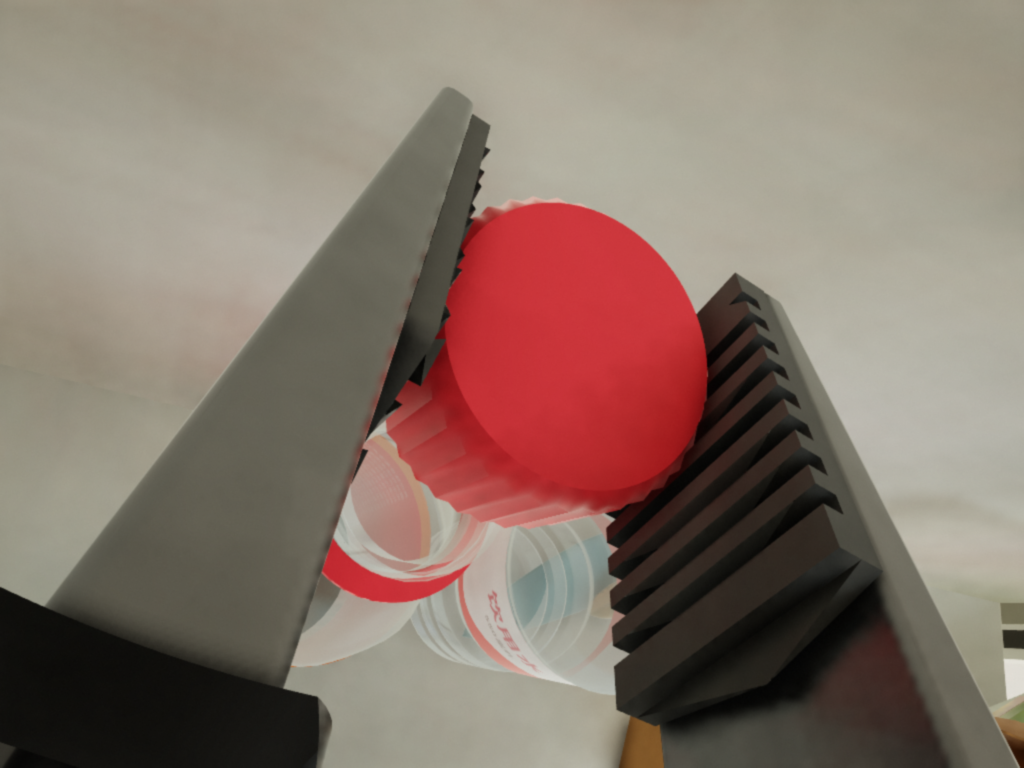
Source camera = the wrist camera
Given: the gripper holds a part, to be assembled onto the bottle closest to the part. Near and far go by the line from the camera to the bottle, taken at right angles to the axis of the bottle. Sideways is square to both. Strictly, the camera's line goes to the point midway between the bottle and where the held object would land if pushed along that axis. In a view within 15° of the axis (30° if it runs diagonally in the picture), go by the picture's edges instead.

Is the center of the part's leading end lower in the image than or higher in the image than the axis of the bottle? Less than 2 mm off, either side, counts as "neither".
higher
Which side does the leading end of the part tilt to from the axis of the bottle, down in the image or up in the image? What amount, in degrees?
1° down
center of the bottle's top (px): [428, 484]
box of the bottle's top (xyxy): [338, 397, 509, 576]
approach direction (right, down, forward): [-0.43, 0.26, 0.87]
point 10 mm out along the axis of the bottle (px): [454, 473]
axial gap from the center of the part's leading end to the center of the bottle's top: 30.3 mm
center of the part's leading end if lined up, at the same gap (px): [522, 444]
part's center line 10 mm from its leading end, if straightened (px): [552, 362]
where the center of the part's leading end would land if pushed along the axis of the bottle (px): [418, 441]
